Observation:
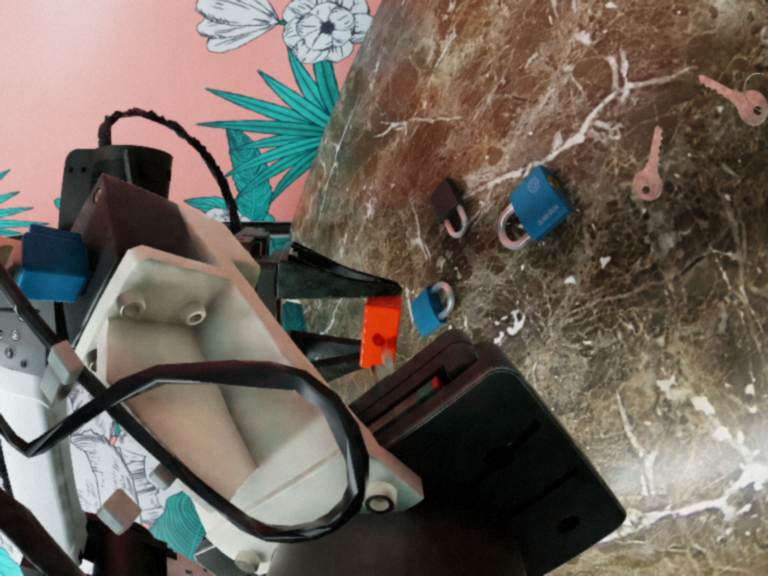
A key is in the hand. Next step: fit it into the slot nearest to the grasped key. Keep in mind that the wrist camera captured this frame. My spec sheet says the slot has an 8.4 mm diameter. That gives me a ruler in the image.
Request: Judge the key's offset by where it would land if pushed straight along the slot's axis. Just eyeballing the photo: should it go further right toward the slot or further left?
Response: It should go further left.
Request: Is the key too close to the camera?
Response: No.
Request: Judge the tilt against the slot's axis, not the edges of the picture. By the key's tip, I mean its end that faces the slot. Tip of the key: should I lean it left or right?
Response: Right.
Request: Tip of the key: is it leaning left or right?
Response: Left.
